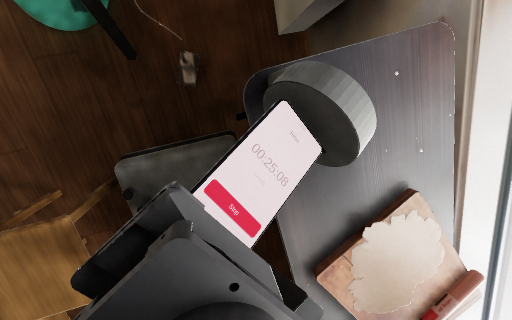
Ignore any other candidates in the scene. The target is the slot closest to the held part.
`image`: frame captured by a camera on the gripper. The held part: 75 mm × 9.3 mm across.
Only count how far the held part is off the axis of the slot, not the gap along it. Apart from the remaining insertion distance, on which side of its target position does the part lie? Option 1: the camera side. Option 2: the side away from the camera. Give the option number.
1

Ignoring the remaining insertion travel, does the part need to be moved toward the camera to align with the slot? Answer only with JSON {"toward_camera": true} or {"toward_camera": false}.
{"toward_camera": false}

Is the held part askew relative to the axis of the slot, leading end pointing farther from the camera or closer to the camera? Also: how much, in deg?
farther, 5°

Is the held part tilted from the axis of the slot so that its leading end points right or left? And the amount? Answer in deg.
left, 1°

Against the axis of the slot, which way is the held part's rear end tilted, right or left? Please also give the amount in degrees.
right, 1°

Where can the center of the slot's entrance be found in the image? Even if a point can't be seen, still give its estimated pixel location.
[305, 129]

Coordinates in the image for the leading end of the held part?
[302, 124]

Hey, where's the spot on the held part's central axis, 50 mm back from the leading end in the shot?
[275, 156]

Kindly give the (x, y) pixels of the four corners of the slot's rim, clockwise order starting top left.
[282, 104], [288, 101], [327, 153], [320, 153]

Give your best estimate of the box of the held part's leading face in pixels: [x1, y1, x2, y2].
[281, 98, 323, 147]

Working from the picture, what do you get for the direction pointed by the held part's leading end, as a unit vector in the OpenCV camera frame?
[0.61, -0.69, 0.38]

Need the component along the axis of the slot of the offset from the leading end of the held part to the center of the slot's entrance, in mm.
10.2 mm

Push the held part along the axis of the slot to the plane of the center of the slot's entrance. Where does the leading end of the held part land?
[308, 118]
